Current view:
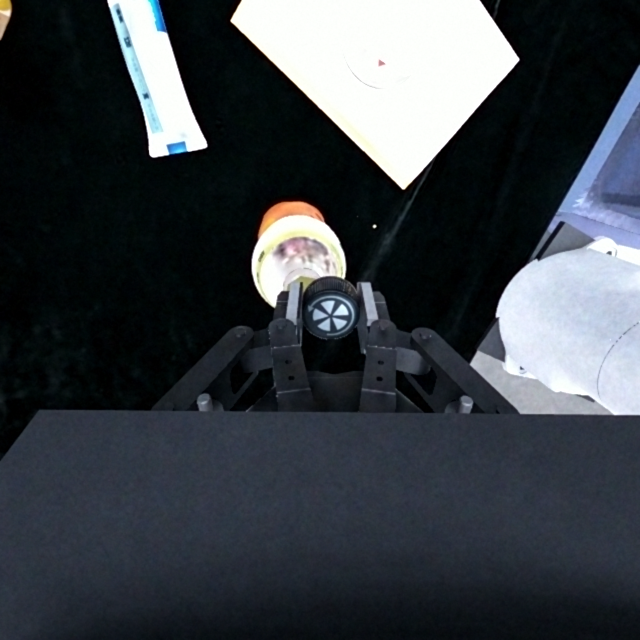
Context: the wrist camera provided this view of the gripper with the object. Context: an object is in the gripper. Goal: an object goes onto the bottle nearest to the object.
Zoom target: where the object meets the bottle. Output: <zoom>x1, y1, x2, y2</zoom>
<zoom>260, 200, 390, 330</zoom>
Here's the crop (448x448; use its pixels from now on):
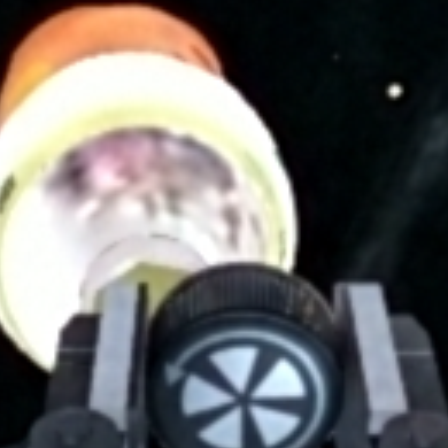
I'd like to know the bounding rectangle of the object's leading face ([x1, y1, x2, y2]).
[145, 260, 338, 429]
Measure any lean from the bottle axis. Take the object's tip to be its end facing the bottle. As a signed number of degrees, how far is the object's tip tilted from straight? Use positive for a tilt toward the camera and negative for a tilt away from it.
+8°
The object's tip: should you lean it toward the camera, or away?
away
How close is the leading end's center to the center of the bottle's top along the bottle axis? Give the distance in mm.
9.1 mm
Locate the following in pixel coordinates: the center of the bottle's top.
(153, 325)
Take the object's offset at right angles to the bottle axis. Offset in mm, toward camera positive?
-4.7 mm
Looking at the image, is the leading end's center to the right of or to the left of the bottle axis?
Right
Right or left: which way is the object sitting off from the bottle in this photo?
right
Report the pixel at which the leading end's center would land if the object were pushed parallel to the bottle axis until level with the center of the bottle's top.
(235, 330)
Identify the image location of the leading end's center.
(241, 348)
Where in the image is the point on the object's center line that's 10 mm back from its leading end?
(242, 379)
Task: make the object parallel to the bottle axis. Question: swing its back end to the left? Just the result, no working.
No
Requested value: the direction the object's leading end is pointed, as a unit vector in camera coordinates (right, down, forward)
[0.01, -0.54, 0.84]
